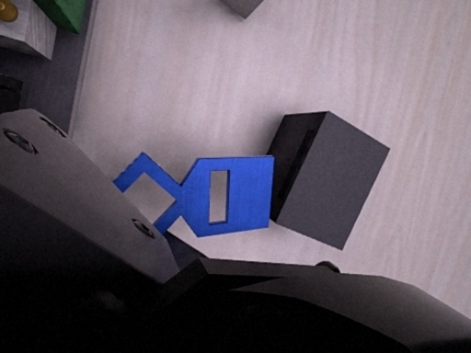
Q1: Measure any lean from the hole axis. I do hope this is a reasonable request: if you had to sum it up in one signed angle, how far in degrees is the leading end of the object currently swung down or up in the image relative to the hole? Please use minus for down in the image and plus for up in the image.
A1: +24°
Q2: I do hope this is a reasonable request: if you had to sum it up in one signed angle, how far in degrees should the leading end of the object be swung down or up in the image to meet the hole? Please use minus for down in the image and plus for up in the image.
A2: -24°
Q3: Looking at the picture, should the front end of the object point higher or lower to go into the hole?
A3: lower
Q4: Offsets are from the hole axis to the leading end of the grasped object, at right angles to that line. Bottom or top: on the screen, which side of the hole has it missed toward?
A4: bottom
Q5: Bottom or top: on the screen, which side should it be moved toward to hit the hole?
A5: top
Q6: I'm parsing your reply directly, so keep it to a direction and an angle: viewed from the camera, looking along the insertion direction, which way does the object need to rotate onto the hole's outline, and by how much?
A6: counterclockwise 2°
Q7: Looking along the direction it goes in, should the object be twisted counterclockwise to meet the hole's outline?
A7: Yes.
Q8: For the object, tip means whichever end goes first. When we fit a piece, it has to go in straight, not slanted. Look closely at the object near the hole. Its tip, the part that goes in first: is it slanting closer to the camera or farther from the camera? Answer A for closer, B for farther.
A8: B
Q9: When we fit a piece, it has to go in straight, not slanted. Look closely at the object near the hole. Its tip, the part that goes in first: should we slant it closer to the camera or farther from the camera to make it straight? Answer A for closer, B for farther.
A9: A
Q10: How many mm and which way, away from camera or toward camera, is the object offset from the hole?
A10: 8.1 mm toward the camera.
